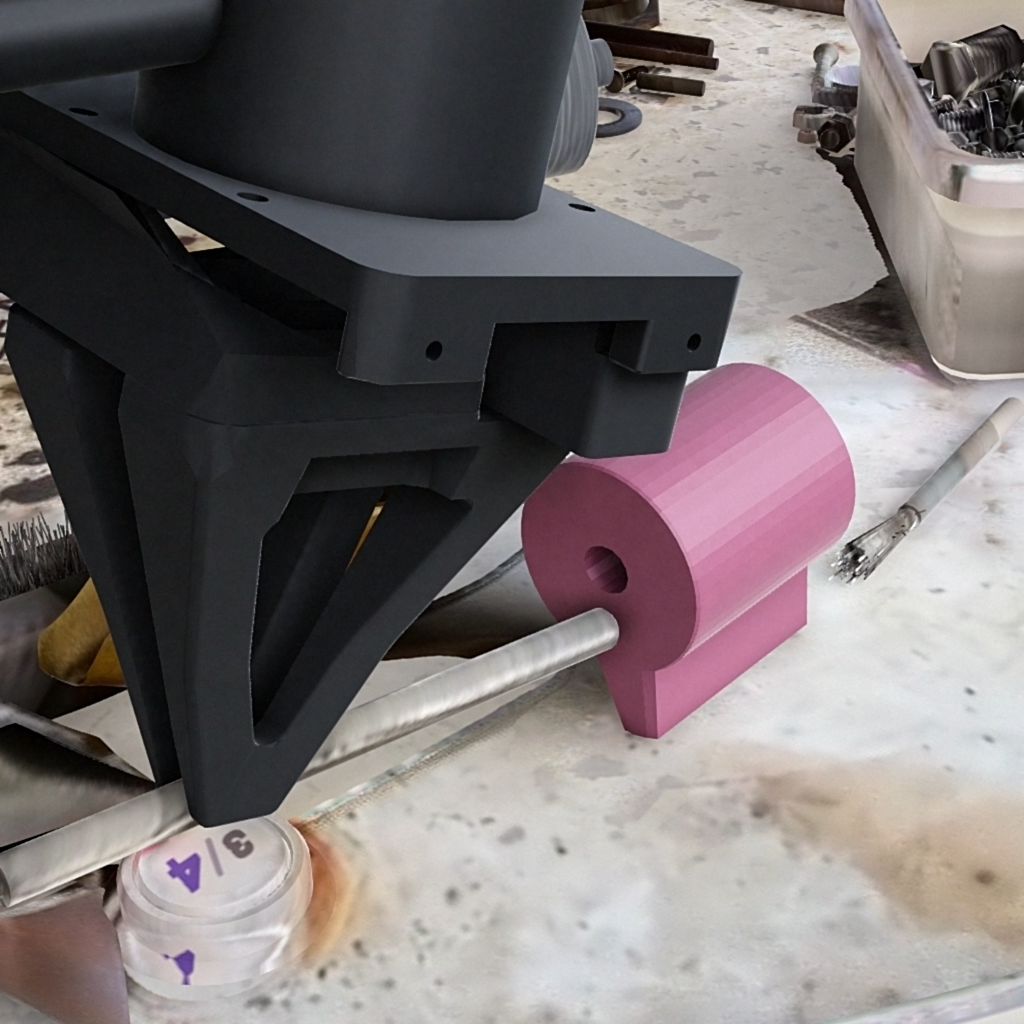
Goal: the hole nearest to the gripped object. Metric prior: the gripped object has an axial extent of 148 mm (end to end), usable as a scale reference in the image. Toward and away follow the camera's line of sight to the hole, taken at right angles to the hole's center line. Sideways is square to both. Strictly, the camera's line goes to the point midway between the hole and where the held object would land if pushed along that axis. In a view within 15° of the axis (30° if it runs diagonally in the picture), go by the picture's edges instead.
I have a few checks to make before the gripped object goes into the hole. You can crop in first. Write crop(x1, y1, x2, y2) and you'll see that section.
crop(430, 480, 720, 770)
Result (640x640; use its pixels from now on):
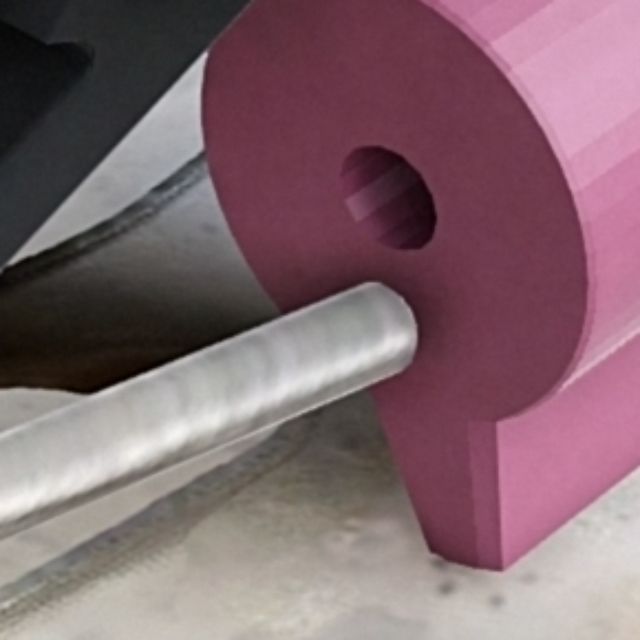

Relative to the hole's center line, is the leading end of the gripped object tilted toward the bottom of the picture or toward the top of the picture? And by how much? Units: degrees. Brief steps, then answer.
Leading end at (395, 321)
30 mm back along its center line: (102, 439)
If it were straight, that would be at (145, 497)
The difference has a component of 71.8 px toward the top of the picture
At about 13.12 px/mm, that's 71.8 / 13.12 = 5.5 mm
Its tail end leans asin(5.5 / 30) = 11° that way, so its leading end points toward the bottom of the picture
Answer: Down, 11 deg

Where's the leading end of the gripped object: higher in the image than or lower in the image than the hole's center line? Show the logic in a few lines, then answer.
Leading end at (395, 321), hole at (388, 198)
Gap along the axis ≈ 3.5 mm
Pushed straight in, it lands at (423, 302)
Its miss has a component of 105.7 px toward the bottom of the picture
Scale that way ≈ 12.44 px/mm
Offset = 105.7 / 12.44 = 8.5 mm
Answer: Lower

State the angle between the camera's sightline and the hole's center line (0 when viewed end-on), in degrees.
50 deg

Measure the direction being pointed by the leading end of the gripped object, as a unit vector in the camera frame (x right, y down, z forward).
[0.77, -0.27, 0.57]

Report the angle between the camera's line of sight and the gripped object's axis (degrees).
54 deg
